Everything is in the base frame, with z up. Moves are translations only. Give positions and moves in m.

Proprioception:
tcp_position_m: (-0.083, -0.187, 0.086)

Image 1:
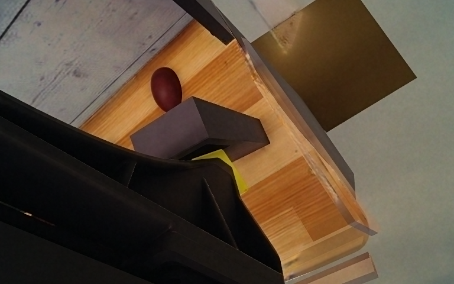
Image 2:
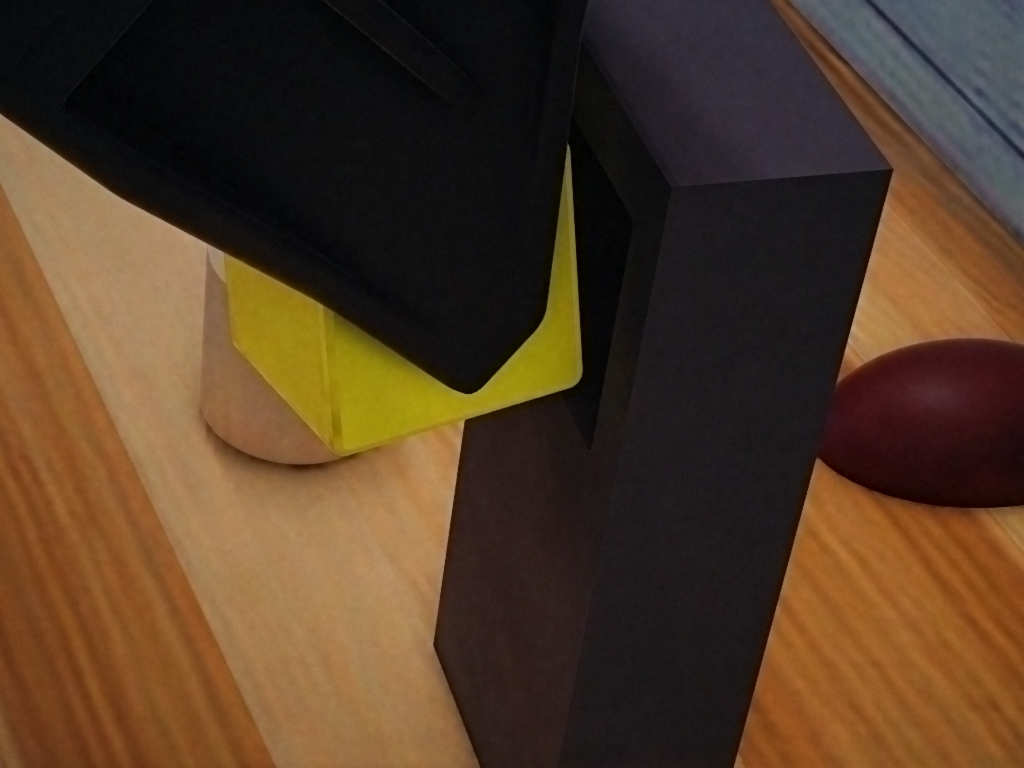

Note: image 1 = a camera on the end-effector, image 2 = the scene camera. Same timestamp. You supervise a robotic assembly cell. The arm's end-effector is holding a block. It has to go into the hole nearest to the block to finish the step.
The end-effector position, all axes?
(-0.083, -0.187, 0.086)
